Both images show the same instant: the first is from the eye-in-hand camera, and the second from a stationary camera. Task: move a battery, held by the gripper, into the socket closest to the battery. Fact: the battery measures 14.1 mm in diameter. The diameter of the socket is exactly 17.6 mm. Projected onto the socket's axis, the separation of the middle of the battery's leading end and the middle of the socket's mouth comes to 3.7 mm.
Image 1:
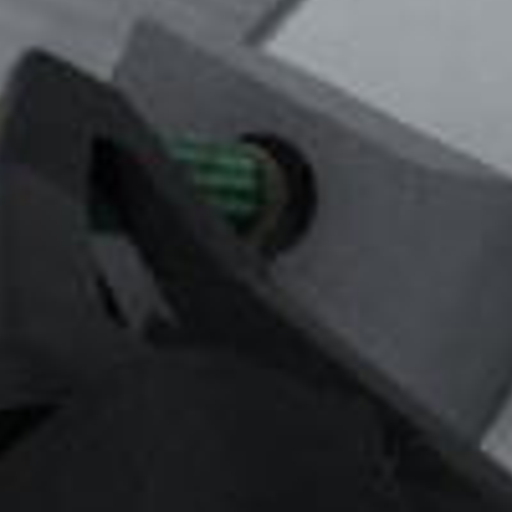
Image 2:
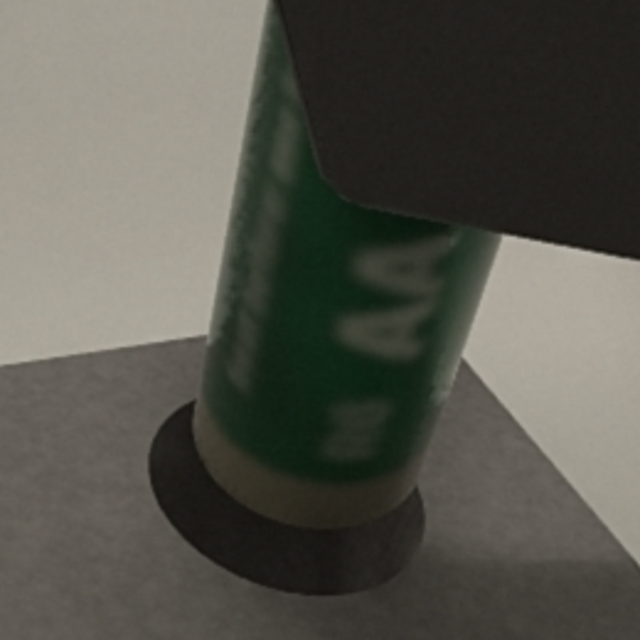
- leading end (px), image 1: (245, 196)
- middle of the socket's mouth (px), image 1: (256, 197)
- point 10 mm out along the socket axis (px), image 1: (222, 193)
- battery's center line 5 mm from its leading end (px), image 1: (222, 193)
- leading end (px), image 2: (308, 442)
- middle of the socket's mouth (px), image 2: (289, 486)
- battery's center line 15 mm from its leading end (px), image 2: (354, 264)
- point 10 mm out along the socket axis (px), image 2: (336, 364)
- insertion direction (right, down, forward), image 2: [-0.29, 0.76, 0.58]
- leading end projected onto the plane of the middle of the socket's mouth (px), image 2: (291, 485)
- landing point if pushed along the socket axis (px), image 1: (257, 198)
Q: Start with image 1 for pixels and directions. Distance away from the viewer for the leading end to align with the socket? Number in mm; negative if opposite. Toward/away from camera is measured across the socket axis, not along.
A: 0
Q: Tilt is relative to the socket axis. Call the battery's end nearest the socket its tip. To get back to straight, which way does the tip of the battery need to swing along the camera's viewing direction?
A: Away from the camera
